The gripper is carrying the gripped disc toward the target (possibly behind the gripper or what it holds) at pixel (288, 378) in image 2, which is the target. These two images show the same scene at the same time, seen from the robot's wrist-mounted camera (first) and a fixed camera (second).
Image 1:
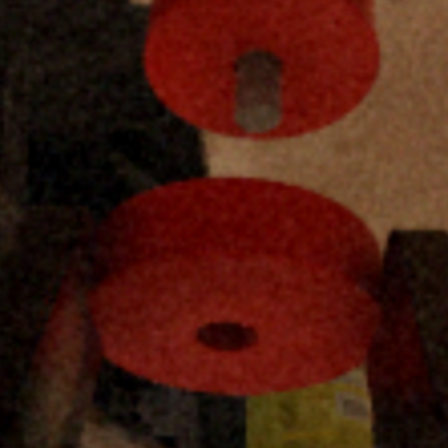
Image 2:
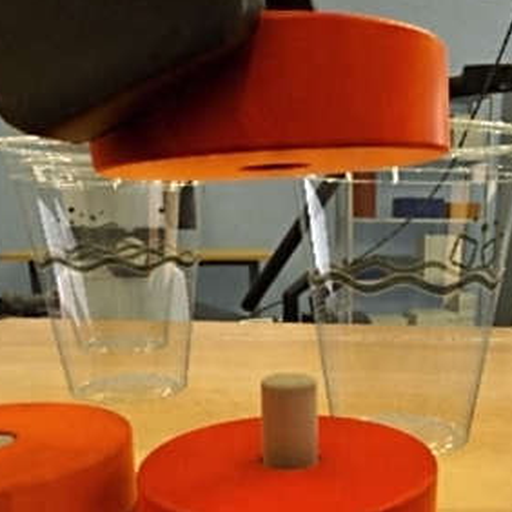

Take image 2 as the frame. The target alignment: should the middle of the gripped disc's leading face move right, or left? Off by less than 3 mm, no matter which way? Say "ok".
ok

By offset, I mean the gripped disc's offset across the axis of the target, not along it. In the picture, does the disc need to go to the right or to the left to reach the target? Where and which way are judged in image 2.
It needs to go to the right.

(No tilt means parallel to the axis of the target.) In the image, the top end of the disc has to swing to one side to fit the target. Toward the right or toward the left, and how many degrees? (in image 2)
Toward the right, 5°

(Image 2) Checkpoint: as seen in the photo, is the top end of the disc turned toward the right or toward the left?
left

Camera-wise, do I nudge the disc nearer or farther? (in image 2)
farther
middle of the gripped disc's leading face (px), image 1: (235, 266)
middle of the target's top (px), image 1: (257, 120)
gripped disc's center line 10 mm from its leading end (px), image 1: (232, 336)
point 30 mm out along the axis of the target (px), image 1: (256, 310)
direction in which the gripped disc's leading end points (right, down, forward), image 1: [0.02, -0.76, 0.65]
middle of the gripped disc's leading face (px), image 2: (278, 167)
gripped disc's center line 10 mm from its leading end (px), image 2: (268, 66)
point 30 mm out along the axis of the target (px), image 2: (283, 110)
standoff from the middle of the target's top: 23.9 mm
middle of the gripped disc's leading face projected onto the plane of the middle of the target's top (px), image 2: (283, 383)
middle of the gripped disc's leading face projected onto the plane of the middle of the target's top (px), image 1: (239, 119)
